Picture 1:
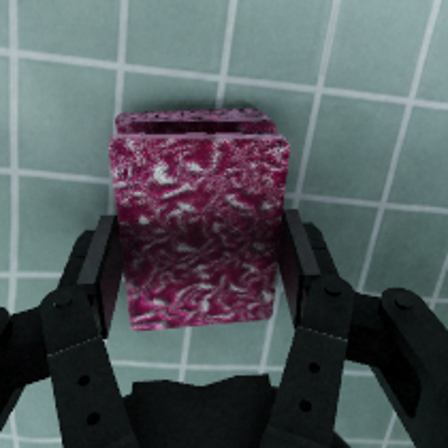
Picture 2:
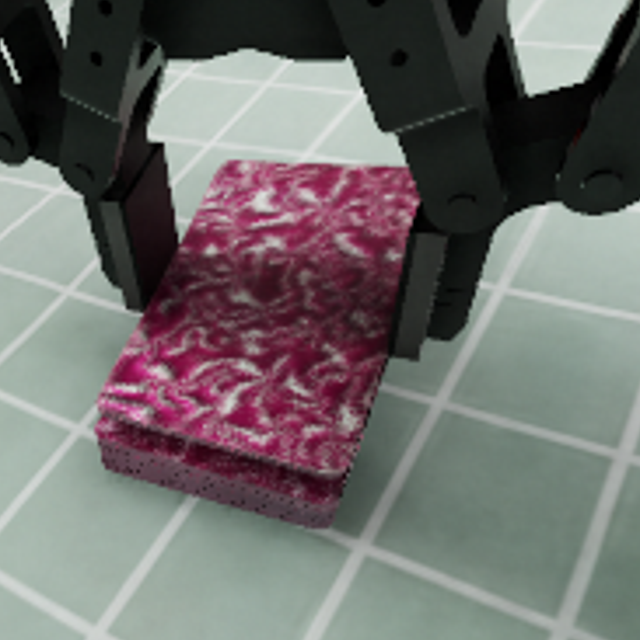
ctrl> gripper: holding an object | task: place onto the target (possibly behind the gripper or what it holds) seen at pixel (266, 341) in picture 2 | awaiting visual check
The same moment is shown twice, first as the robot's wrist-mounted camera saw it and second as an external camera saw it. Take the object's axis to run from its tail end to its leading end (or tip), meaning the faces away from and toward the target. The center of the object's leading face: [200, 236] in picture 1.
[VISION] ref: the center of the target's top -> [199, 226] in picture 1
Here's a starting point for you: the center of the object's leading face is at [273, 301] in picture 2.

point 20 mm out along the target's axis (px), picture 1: [200, 256]
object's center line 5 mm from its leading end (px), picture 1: [200, 245]
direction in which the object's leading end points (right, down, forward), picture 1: [-0.07, -0.47, 0.88]
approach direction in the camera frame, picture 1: [-0.08, -0.31, 0.95]
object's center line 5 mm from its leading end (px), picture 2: [272, 287]
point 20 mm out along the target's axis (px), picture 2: [268, 279]
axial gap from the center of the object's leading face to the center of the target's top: 1.1 cm
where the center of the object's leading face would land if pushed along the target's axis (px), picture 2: [272, 334]
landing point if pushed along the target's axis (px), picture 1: [200, 220]
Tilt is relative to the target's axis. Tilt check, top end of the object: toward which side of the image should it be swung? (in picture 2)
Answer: Right
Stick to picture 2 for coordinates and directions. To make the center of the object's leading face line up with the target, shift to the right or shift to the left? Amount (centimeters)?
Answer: left, 0.1 cm
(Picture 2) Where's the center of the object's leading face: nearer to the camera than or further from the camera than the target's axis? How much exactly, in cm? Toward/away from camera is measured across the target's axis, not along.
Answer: further, 0.3 cm
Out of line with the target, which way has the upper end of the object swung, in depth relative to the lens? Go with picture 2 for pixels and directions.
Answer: Toward the lens
